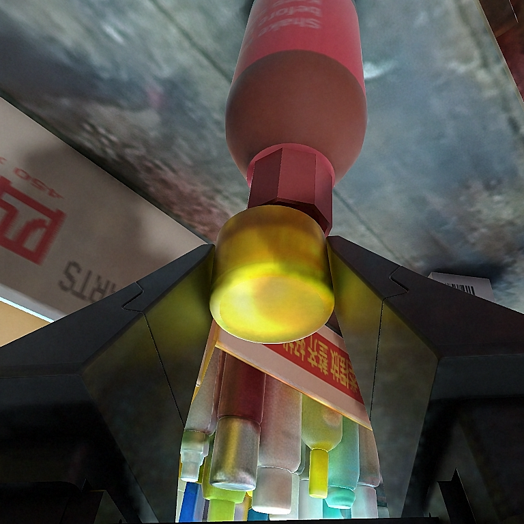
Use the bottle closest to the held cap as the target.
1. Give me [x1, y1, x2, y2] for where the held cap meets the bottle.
[190, 160, 380, 350]
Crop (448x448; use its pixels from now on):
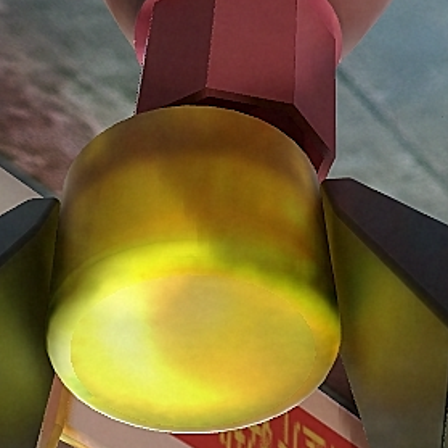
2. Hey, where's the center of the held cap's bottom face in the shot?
(191, 198)
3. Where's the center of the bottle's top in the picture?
(227, 165)
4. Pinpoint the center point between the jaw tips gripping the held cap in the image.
(201, 211)
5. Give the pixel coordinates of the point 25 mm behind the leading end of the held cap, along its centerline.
(192, 347)
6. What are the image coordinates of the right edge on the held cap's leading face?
(314, 203)
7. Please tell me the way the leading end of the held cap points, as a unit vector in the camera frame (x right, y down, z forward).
[0.01, -0.71, 0.70]
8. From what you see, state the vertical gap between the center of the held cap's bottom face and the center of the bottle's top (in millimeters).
4.9 mm
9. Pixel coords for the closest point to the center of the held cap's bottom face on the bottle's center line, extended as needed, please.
(224, 193)
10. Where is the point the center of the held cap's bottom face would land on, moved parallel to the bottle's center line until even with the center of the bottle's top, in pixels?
(194, 171)
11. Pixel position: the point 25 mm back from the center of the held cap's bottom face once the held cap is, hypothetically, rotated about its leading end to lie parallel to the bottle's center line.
(173, 362)
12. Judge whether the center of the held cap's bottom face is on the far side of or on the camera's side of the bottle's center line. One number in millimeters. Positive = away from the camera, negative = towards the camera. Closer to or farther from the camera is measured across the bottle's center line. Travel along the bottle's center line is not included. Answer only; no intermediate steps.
1.8
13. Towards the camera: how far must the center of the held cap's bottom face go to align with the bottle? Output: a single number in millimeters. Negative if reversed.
1.8
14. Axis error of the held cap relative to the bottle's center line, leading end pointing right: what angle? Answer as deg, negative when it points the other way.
-4.7
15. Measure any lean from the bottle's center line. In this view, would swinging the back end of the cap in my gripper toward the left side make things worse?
No
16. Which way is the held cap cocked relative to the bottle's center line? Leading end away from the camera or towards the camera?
away
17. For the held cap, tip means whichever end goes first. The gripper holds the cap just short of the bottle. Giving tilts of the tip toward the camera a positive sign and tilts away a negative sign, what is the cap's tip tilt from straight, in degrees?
-7.6°
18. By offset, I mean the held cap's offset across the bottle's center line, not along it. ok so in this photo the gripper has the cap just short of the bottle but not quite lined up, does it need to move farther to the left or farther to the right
farther to the right
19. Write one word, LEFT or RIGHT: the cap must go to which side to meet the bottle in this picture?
RIGHT
